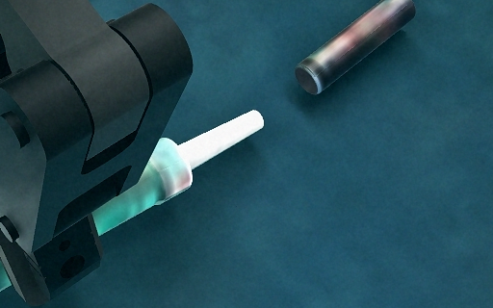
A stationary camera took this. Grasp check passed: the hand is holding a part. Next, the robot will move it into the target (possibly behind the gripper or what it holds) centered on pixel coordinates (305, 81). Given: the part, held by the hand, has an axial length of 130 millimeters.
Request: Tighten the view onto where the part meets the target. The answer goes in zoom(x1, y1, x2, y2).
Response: zoom(180, 30, 350, 200)
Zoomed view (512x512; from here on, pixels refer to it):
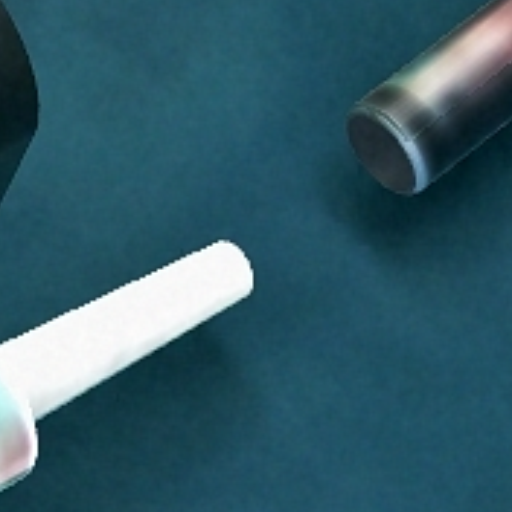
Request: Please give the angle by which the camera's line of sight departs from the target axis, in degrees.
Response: 64
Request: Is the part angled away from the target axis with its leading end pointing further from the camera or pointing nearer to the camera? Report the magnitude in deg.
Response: 12° further
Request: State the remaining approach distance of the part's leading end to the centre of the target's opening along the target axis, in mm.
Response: 20 mm
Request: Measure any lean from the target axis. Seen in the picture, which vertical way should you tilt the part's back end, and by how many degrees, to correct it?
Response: Down, 8°
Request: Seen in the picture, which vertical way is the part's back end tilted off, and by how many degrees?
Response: Up, 8°
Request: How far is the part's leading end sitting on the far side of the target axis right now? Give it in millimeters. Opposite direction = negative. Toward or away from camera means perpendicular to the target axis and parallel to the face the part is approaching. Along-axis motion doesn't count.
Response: 0
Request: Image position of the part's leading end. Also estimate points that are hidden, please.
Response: (233, 268)
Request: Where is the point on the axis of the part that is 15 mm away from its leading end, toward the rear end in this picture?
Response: (116, 330)
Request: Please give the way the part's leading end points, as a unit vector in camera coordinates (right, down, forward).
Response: [0.75, -0.42, 0.52]
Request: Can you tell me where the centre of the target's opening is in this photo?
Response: (380, 153)
